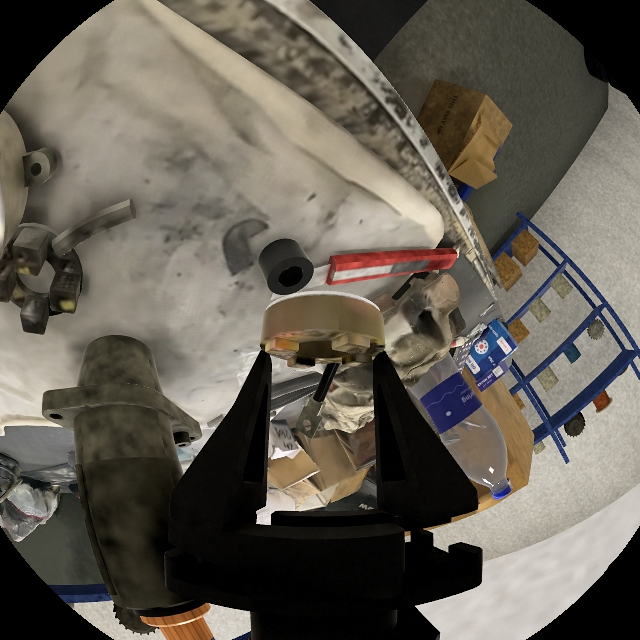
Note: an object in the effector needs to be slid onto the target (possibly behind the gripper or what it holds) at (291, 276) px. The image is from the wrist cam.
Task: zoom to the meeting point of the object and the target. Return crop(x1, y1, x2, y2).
crop(180, 150, 520, 490)
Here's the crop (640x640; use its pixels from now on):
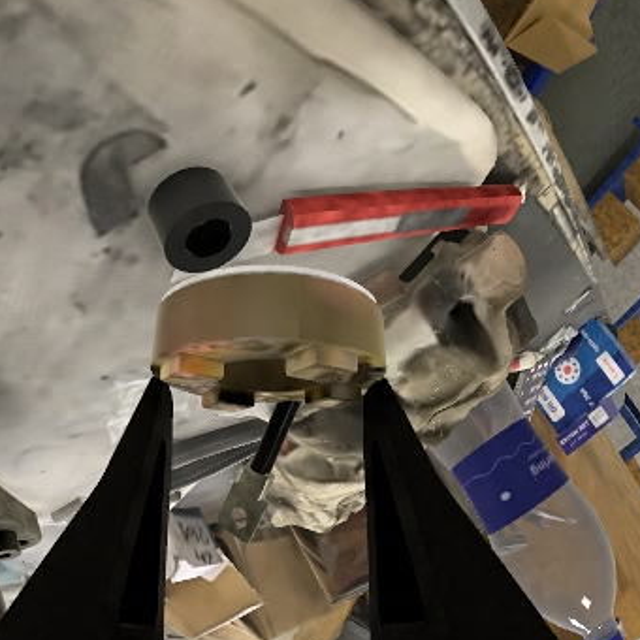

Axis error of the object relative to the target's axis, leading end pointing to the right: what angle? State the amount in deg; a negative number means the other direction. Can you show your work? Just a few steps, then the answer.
Leading end at (269, 316)
50 mm back along its center line: (266, 531)
If it were straight, that would be at (375, 501)
The difference has a component of 112.7 px to the left
At about 4.82 px/mm, that's 112.7 / 4.82 = 23.4 mm
Its back end leans asin(23.4 / 50) = 28° that way, so its leading end points to the right
Answer: 28

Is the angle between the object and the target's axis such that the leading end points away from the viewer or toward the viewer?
Toward
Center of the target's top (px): (209, 239)
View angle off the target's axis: 47°
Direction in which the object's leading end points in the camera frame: [0.01, -0.93, 0.38]
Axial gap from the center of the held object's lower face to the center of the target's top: 31.0 mm
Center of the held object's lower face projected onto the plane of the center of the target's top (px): (221, 233)
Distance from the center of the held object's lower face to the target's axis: 3.6 mm
